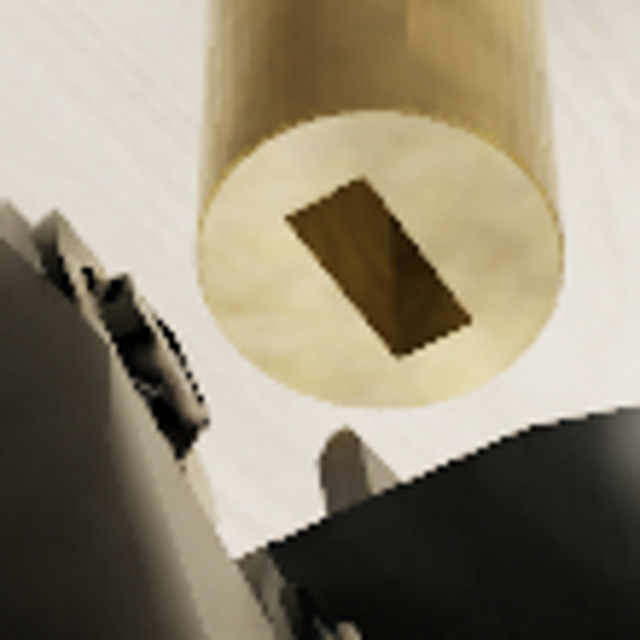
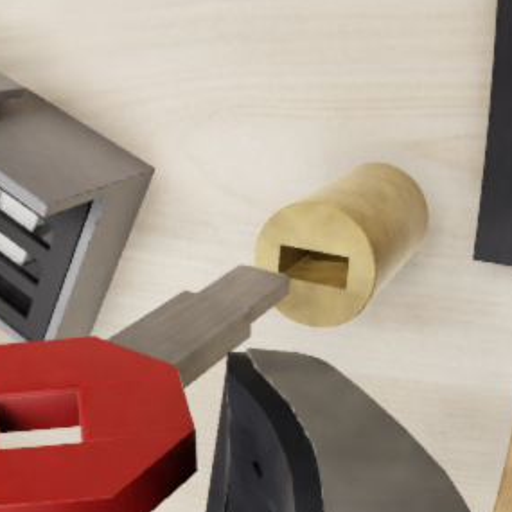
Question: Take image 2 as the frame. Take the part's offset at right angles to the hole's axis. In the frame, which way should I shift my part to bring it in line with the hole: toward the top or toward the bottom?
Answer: bottom
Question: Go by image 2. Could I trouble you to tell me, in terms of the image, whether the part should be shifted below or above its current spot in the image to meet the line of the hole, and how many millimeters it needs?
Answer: Below, 3 mm
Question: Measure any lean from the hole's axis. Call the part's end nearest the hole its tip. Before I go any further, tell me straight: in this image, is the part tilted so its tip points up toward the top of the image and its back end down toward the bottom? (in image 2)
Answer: Yes
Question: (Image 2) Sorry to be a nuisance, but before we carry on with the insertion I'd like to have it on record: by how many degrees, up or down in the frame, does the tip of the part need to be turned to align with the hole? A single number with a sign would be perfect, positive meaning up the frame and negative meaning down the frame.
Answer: -6.1°
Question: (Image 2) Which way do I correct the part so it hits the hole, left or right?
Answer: right
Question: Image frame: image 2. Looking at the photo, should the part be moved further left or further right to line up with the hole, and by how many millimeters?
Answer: Further right, 3 mm
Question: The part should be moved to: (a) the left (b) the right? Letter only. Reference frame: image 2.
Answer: b
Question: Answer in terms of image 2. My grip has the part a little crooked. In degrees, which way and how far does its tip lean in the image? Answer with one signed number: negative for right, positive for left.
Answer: -6.6°
